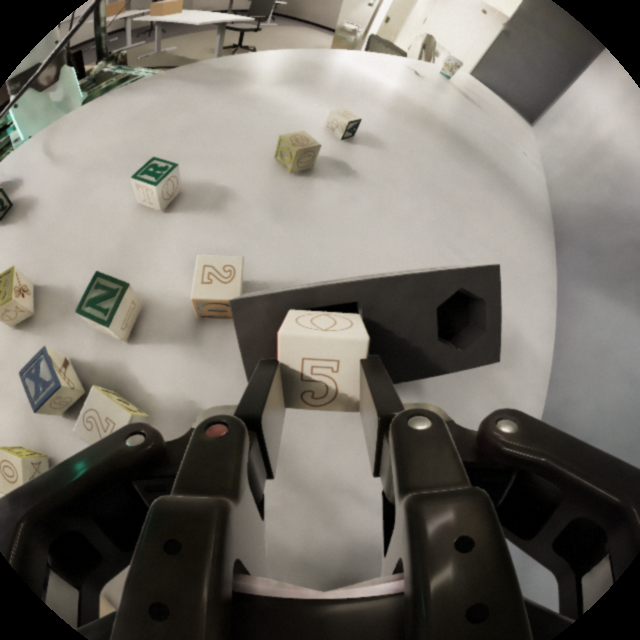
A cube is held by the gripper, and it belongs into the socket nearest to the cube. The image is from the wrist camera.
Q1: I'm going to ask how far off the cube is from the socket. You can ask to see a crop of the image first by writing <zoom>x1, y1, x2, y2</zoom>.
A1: <zoom>210, 240, 390, 420</zoom>
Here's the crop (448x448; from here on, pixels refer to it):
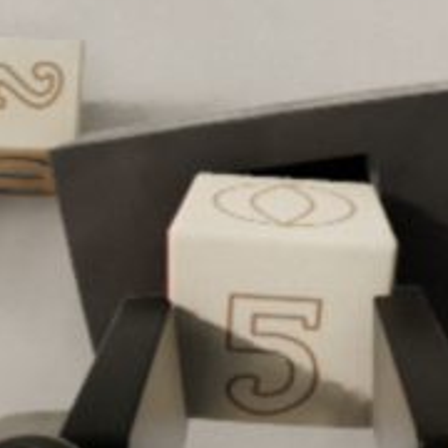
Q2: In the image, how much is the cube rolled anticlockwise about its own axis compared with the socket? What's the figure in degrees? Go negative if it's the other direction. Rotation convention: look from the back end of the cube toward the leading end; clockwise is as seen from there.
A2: -12
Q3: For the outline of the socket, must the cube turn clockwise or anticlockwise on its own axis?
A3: Anticlockwise
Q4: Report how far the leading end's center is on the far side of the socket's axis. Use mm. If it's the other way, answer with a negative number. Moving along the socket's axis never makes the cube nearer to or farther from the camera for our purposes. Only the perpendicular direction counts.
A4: 0
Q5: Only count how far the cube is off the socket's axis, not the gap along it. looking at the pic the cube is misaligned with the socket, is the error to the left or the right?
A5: to the left
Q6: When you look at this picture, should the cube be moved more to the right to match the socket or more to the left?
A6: right
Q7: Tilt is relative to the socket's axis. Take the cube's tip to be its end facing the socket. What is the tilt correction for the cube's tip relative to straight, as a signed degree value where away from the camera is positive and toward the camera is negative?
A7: +4°
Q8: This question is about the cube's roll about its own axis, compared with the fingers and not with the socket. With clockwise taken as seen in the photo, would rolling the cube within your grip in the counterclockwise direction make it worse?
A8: No
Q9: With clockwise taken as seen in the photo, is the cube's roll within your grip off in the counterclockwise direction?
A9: No
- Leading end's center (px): (280, 258)
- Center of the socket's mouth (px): (295, 251)
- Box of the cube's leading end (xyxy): [193, 171, 375, 337]
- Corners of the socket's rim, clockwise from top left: (191, 178), (374, 151), (393, 319), (221, 342)
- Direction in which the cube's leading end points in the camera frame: [0.03, -0.29, 0.96]
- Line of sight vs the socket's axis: 17°
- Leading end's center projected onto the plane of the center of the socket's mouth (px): (280, 253)
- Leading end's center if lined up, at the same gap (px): (295, 256)
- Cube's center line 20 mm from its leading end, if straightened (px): (278, 297)
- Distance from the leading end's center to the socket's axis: 3 mm
